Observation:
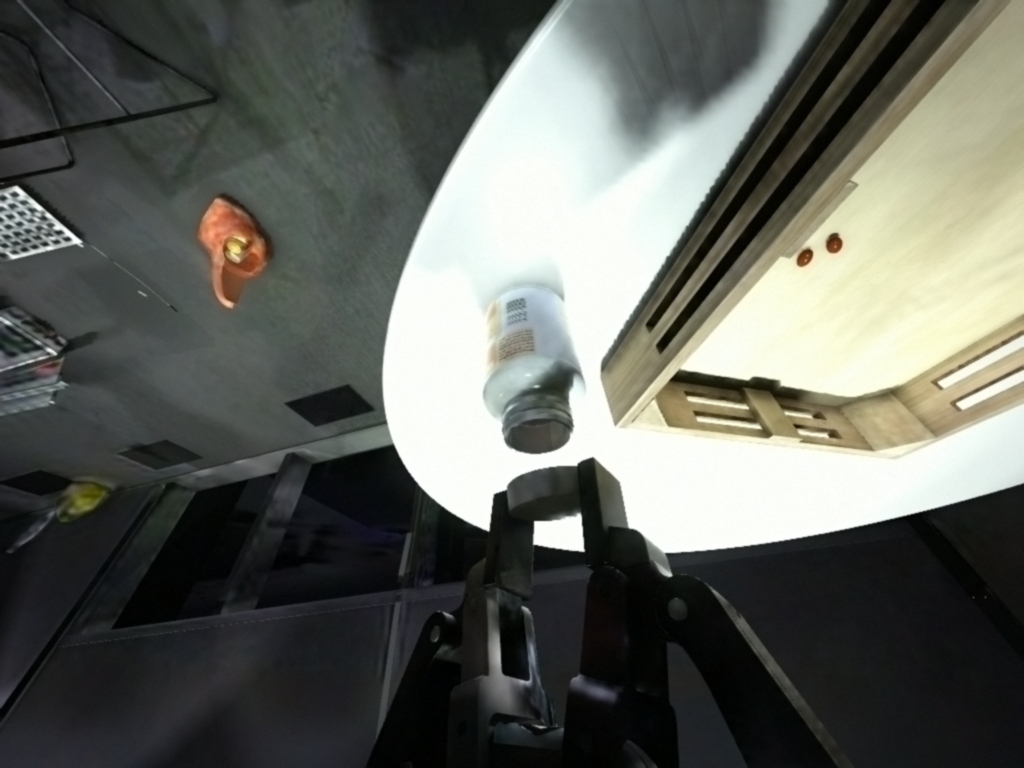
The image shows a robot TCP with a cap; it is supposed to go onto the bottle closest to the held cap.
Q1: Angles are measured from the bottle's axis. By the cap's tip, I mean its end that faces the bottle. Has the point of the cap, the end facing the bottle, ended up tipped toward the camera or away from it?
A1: Toward the camera

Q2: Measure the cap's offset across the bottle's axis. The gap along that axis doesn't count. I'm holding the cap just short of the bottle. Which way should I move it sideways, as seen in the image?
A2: Left.

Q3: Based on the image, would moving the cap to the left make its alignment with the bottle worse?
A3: No

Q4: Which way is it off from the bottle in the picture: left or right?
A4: Right

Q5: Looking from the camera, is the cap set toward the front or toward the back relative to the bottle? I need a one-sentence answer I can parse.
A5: It is set toward the front.

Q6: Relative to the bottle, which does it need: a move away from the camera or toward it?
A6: away

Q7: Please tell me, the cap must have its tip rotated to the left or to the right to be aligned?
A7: To the right.

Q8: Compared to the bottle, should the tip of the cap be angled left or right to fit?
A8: Right.

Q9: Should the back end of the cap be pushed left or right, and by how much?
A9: Left, 2°
